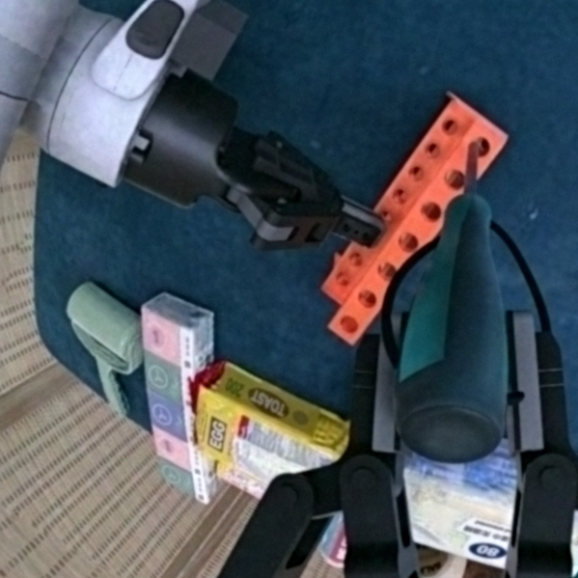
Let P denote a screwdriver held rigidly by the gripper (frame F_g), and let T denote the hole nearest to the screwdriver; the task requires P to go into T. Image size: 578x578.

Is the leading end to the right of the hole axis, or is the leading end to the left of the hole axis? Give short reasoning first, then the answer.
Leading end at (473, 142), hole at (479, 147)
Gap along the axis ≈ 12.6 mm
Pushed straight in, it lands at (475, 141)
Its miss has a component of 3.6 px to the left
Scale that way ≈ 1.66 px/mm
Offset = 3.6 / 1.66 = 2.2 mm
Final answer: Left
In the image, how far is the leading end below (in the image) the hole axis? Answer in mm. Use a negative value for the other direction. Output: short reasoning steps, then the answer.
Leading end at (473, 142), hole at (479, 147)
Gap along the axis ≈ 12.6 mm
Pushed straight in, it lands at (475, 141)
Its miss has a component of 5.5 px toward the top of the picture
Scale that way ≈ 1.66 px/mm
Offset = 5.5 / 1.66 = 3.3 mm
Final answer: -3.3
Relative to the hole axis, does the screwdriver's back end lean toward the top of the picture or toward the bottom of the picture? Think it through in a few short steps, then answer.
Leading end at (473, 142)
50 mm back along its center line: (471, 173)
If it were straight, that would be at (464, 148)
The difference has a component of 25.6 px toward the bottom of the picture
At about 2.11 px/mm, that's 25.6 / 2.11 = 12.1 mm
Its back end leans asin(12.1 / 50) = 14° that way, so its leading end points toward the top of the picture
Final answer: Down
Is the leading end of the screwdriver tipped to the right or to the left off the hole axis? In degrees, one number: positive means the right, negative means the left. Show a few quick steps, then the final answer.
Leading end at (473, 142)
50 mm back along its center line: (471, 173)
If it were straight, that would be at (464, 148)
The difference has a component of 6.9 px to the right
At about 2.11 px/mm, that's 6.9 / 2.11 = 3.3 mm
Its back end leans asin(3.3 / 50) = 4° that way, so its leading end points to the left
Final answer: -4
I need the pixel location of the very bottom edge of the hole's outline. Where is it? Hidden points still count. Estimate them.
(479, 157)
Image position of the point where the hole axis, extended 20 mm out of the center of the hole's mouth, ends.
(476, 149)
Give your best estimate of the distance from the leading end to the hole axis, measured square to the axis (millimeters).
4.0 mm
